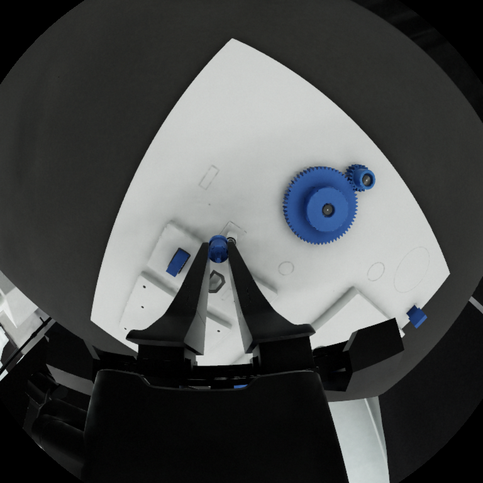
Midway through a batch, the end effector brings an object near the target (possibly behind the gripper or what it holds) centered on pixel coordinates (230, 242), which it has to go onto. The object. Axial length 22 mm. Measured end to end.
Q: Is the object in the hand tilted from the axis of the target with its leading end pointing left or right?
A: left
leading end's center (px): (218, 243)
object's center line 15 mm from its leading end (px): (218, 254)
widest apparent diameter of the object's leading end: 20 px
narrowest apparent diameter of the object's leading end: 18 px
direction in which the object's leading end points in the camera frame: [-0.09, -0.47, 0.88]
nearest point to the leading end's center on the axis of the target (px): (229, 245)
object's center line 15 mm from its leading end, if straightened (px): (215, 252)
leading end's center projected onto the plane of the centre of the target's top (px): (219, 240)
